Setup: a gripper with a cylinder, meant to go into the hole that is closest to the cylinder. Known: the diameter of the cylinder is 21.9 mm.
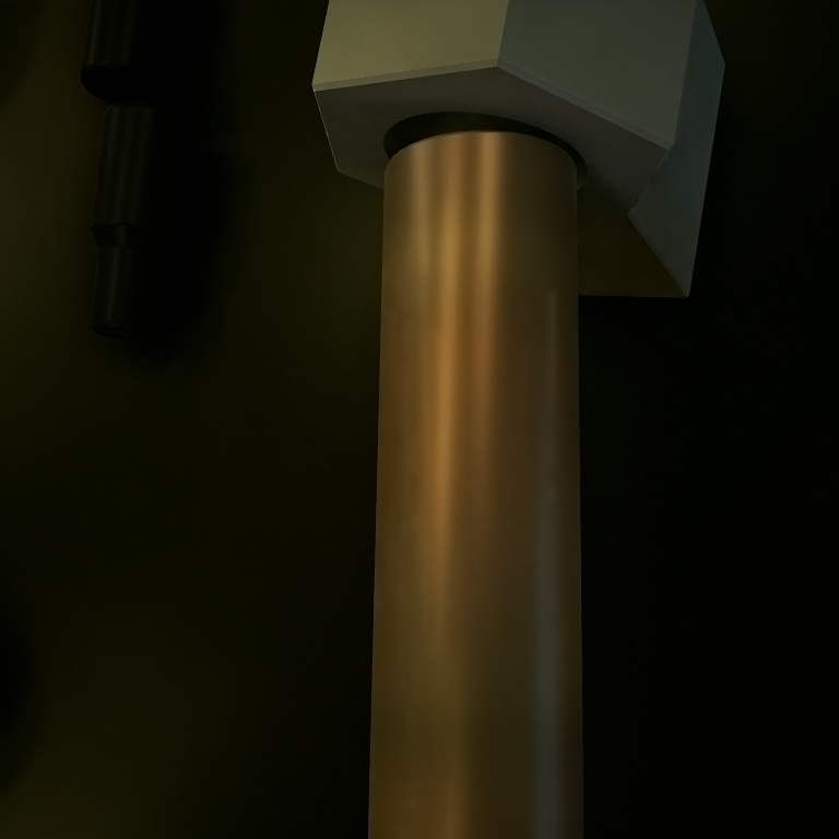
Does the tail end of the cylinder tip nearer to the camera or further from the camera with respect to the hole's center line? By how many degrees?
2.7° nearer
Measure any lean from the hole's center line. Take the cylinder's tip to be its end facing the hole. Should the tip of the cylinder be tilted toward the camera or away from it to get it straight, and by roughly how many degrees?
Toward the camera, 2.7°
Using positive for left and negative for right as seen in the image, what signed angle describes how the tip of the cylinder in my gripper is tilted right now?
9.5°
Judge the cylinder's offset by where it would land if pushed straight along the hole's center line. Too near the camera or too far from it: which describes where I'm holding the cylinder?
Too near the camera.
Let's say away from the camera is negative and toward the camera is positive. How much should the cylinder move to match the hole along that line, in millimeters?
-4.1 mm
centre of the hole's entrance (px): (484, 162)
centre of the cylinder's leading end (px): (480, 175)
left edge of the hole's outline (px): (383, 144)
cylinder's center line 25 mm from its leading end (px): (478, 388)
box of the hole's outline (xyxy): [382, 111, 587, 203]
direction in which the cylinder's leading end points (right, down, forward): [0.02, -0.99, 0.15]
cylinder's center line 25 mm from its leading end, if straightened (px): (441, 386)
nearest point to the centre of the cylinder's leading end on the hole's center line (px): (479, 188)
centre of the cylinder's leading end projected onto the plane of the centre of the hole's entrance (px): (485, 147)
